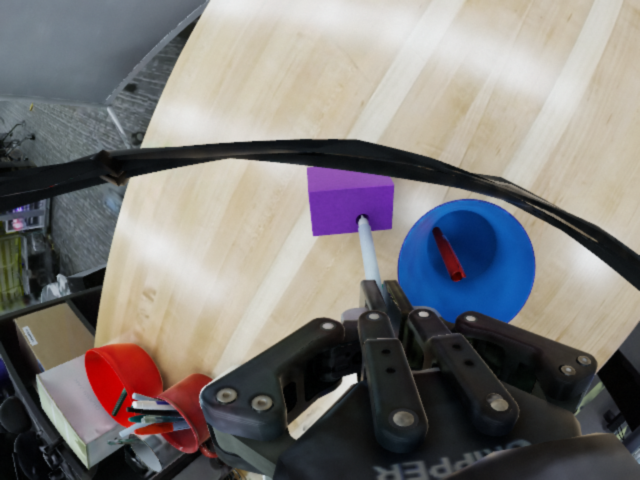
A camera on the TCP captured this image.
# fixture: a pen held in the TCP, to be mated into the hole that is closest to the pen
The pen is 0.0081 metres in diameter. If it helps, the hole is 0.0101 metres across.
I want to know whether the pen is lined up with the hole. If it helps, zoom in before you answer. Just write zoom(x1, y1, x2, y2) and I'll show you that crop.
zoom(320, 160, 420, 260)
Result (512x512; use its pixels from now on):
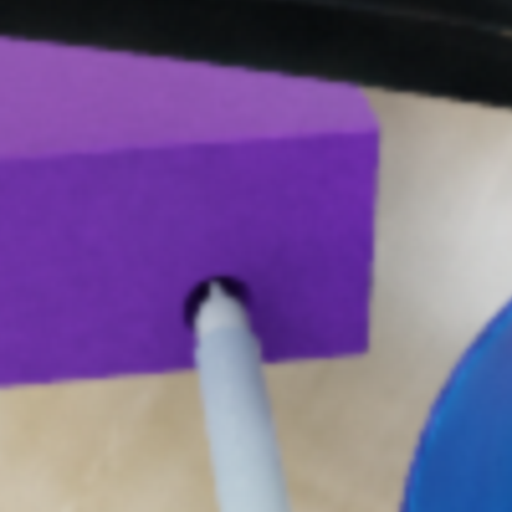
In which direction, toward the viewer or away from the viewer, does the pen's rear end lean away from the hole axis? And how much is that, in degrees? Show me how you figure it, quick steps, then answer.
Leading end at [215, 282]
30 mm back along its center line: [243, 437]
If it were straight, that would be at [256, 418]
The difference has a component of 15.6 px away from the viewer
At about 6.62 px/mm, that's 15.6 / 6.62 = 2.4 mm
Its rear end leans asin(2.4 / 30) = 5° that way, so its leading end points toward the viewer
Answer: away, 5 degrees
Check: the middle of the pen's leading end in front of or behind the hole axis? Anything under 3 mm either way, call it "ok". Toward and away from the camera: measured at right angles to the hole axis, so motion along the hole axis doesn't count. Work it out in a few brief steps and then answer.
Leading end at [215, 282], hole at [219, 308]
Gap along the axis ≈ 1.2 mm
Pushed straight in, it lands at [213, 278]
Its miss has a component of 30.5 px toward the viewer
Scale that way ≈ 6.22 px/mm
Offset = 30.5 / 6.22 = 4.9 mm
Answer: in front
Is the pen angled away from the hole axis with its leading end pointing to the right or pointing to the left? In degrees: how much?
right, 4 degrees
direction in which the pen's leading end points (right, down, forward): [-0.01, -0.67, 0.74]
